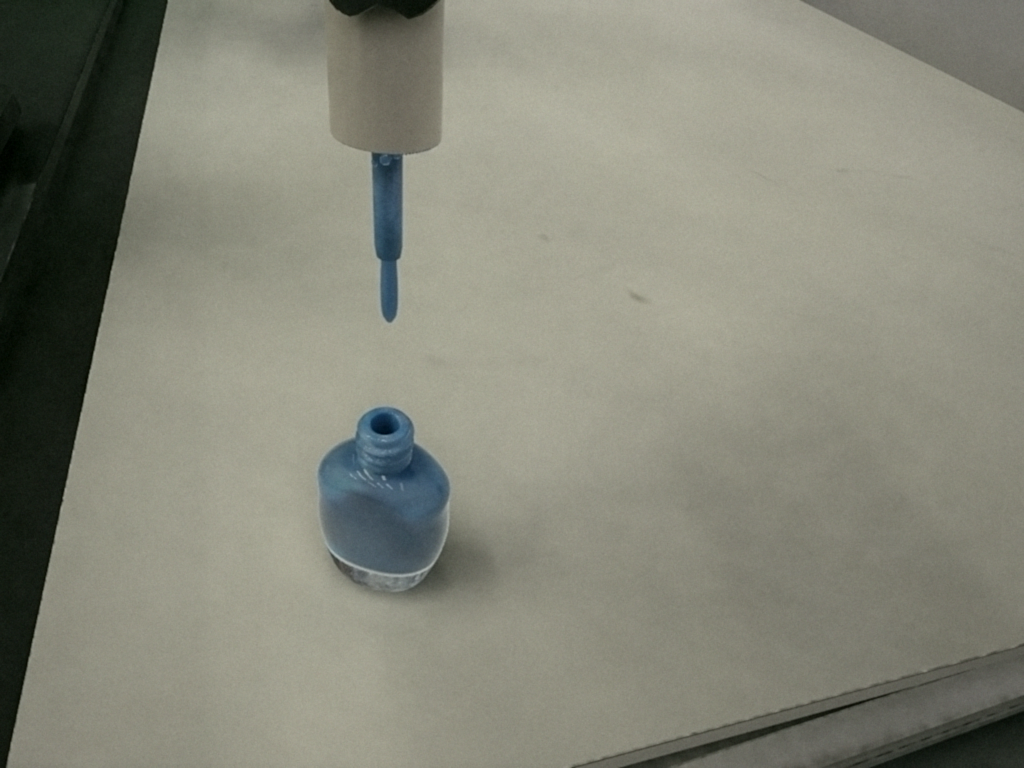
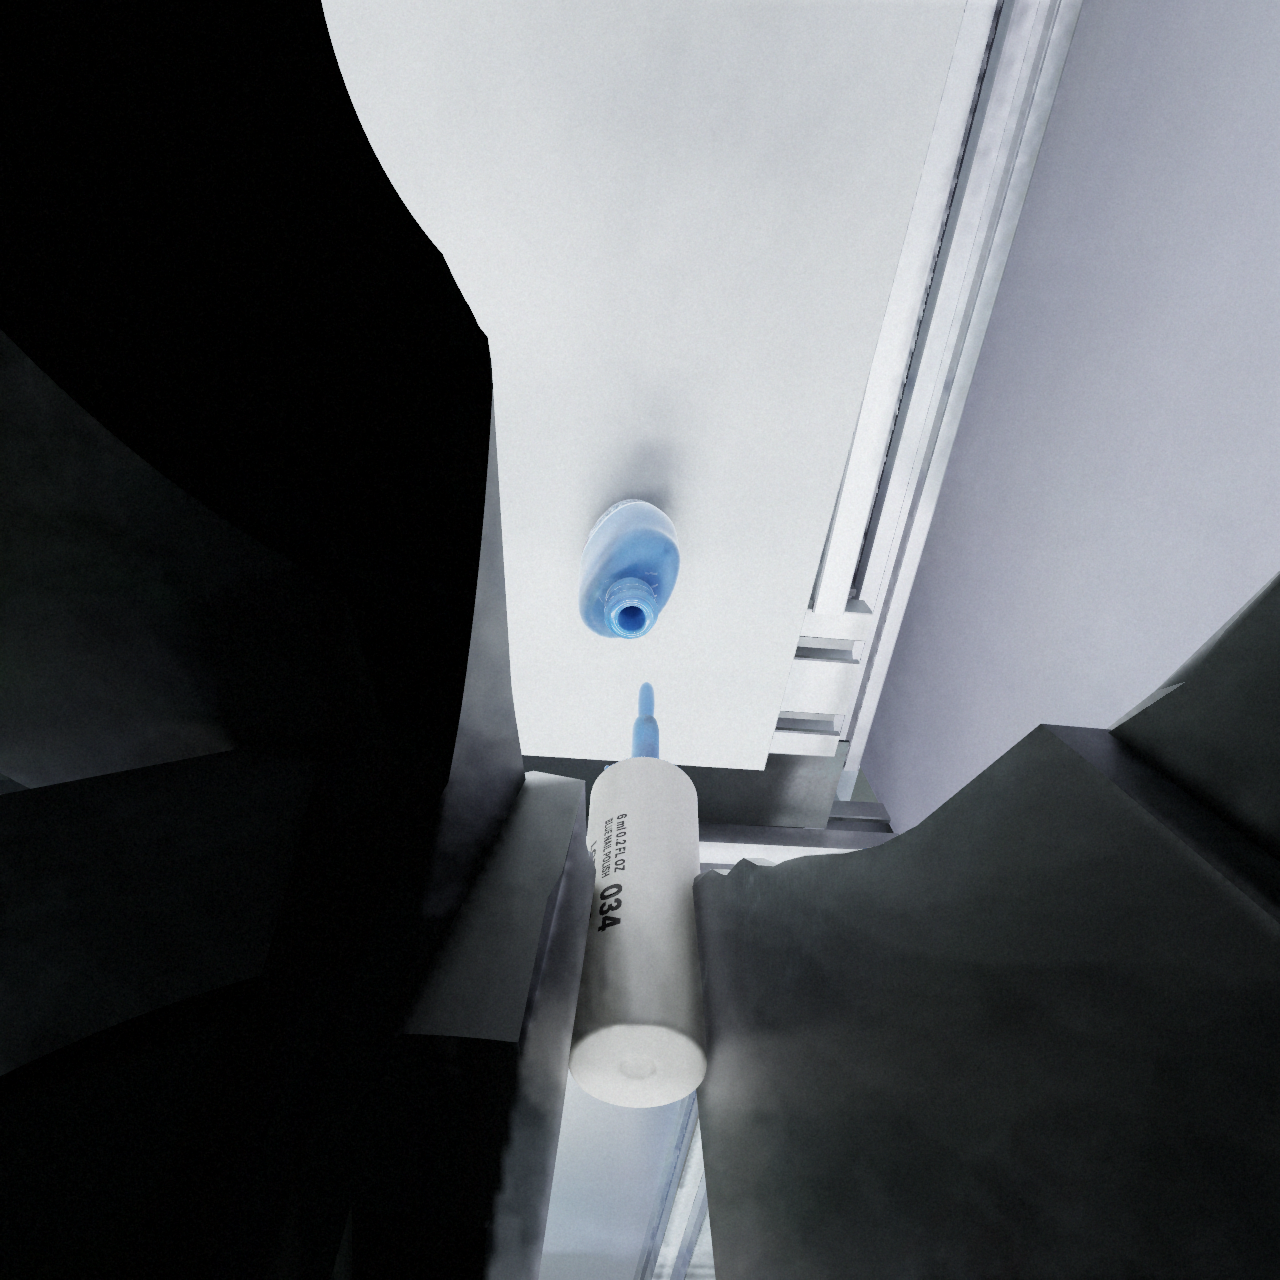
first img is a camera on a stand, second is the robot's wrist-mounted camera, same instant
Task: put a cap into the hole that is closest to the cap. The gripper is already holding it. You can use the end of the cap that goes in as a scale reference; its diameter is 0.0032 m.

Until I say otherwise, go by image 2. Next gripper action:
Tilt the cap's back end 4° to the right, pivoting on its leading end. Move the cap 1.9 mm to the left. Then guide it straight in.
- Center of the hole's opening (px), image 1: (385, 423)
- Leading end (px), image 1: (389, 320)
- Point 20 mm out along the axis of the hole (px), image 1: (386, 353)
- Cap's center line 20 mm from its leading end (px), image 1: (388, 220)
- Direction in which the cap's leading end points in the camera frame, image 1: [-0.11, 0.76, 0.64]
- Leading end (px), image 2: (646, 684)
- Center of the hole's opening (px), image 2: (631, 619)
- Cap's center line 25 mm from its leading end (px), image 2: (644, 763)
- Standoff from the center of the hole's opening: 29.7 mm
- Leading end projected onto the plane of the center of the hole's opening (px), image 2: (639, 618)
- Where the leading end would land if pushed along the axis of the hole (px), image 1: (387, 429)
